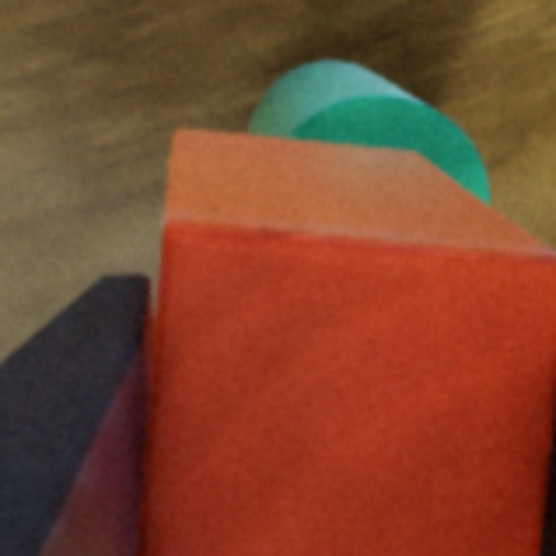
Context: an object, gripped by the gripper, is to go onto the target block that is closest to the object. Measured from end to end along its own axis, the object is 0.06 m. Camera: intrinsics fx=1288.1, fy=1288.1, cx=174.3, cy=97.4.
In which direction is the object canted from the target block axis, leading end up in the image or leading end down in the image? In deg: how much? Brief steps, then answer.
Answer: Leading end at (286, 262)
50 mm back along its center line: (336, 393)
If it were straight, that would be at (338, 398)
The difference has a component of 4.7 px up in the image
At about 12.45 px/mm, that's 4.7 / 12.45 = 0.4 mm
Its back end leans asin(0.4 / 50) = 0° that way
Answer: 0 degrees
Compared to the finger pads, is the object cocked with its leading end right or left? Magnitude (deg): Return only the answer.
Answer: 0 degrees
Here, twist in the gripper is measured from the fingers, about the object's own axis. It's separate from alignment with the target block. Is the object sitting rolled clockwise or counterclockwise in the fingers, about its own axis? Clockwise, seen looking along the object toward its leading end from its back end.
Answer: Clockwise
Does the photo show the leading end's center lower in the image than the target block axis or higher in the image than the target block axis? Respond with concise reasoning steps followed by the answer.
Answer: Leading end at (286, 262), target block at (377, 205)
Gap along the axis ≈ 12.8 mm
Pushed straight on, it lands at (278, 241)
Its miss has a component of 35.3 px down in the image
Scale that way ≈ 7.79 px/mm
Offset = 35.3 / 7.79 = 4.5 mm
Answer: Lower
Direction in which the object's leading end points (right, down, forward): [0.01, -0.08, 1.00]
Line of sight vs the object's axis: 13 degrees
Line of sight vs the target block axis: 13 degrees
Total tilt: 1 degree
